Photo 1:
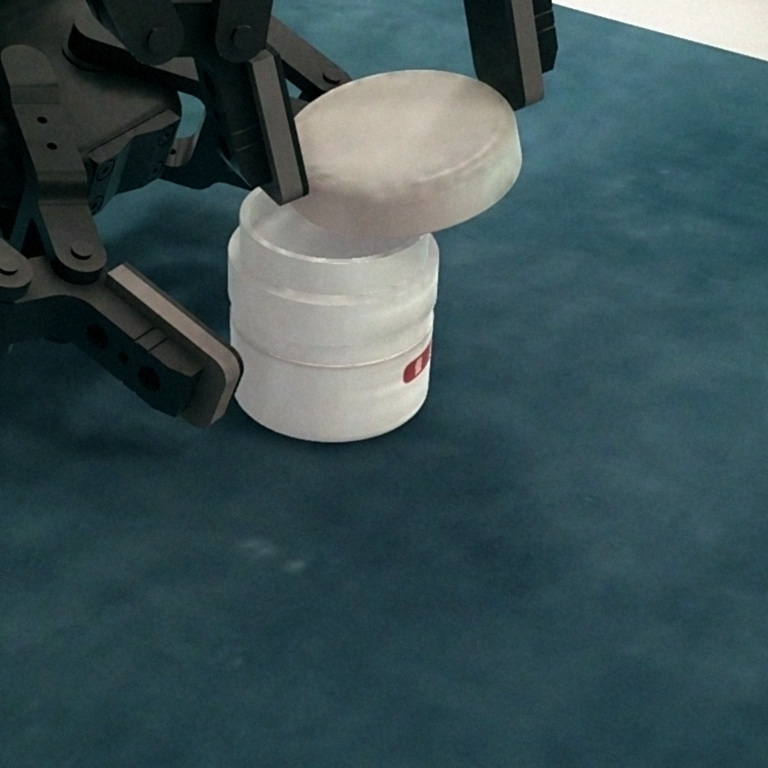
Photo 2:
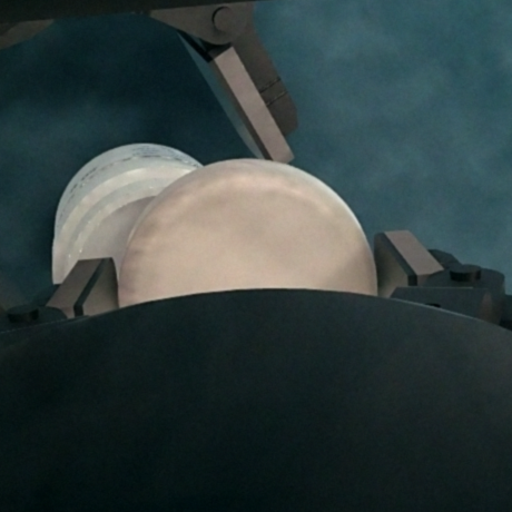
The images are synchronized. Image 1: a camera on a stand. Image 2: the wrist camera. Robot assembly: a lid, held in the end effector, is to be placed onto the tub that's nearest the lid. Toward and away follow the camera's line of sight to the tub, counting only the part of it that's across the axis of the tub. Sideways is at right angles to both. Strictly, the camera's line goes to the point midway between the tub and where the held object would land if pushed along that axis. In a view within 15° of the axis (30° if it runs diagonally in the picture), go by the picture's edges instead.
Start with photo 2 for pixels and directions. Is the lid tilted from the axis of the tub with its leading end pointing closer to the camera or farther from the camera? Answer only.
farther

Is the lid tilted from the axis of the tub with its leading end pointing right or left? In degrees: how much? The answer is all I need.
right, 10°
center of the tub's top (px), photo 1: (334, 214)
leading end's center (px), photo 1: (403, 171)
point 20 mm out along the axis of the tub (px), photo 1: (337, 137)
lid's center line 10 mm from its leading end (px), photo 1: (397, 134)
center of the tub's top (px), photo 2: (165, 282)
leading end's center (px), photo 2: (247, 282)
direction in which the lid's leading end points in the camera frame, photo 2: [-0.04, -0.30, 0.95]
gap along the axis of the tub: 7.7 mm
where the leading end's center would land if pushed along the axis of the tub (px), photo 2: (240, 272)
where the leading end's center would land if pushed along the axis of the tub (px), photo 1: (401, 200)

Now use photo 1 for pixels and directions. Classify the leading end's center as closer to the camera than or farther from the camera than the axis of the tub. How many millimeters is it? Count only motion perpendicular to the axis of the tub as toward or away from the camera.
farther, 7.8 mm

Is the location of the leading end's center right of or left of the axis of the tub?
right

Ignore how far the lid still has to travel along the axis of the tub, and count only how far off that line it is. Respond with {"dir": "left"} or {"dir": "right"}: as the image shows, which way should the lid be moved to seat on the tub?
{"dir": "left"}
